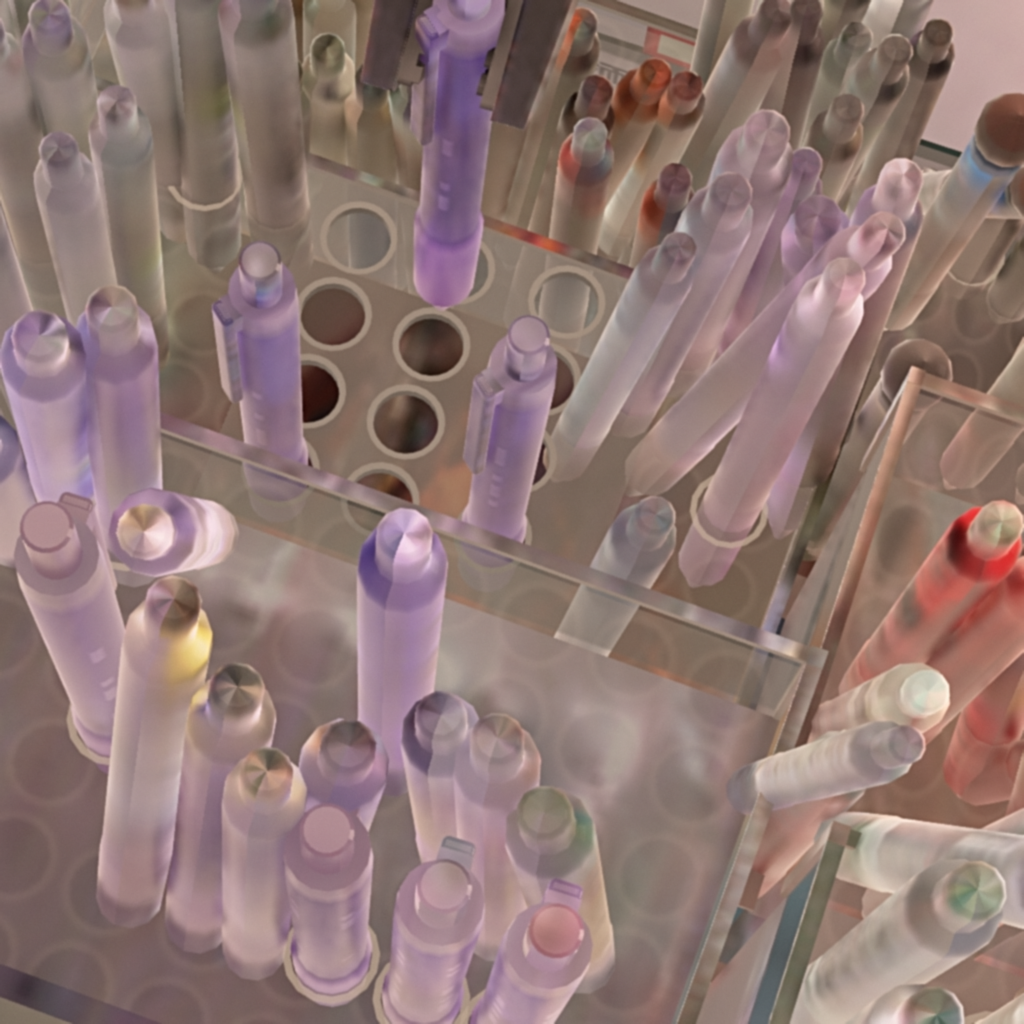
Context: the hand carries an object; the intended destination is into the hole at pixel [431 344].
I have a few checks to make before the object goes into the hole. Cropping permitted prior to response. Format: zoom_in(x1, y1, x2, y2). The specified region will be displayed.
zoom_in(310, 190, 520, 400)
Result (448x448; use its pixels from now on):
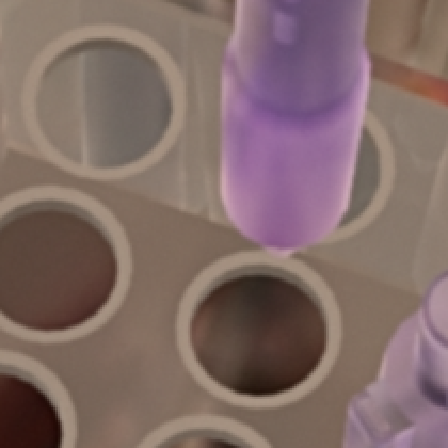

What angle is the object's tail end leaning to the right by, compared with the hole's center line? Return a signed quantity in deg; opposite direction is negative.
0

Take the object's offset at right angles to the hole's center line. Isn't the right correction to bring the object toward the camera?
Yes

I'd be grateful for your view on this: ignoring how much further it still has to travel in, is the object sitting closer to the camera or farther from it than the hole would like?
farther

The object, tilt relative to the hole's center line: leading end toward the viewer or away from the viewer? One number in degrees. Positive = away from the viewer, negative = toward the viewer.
0

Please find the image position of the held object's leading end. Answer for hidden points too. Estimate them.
(279, 250)

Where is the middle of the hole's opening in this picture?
(259, 329)

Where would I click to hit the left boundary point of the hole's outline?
(189, 323)

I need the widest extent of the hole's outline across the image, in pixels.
140 px

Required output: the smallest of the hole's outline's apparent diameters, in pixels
132 px

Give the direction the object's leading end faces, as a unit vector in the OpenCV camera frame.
[-0.05, 0.25, 0.97]

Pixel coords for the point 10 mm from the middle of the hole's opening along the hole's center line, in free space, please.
(262, 291)

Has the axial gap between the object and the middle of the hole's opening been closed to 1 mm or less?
no

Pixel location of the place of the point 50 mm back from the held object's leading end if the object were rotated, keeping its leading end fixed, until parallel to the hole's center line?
(298, 40)

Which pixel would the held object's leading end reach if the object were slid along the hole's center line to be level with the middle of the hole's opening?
(278, 269)
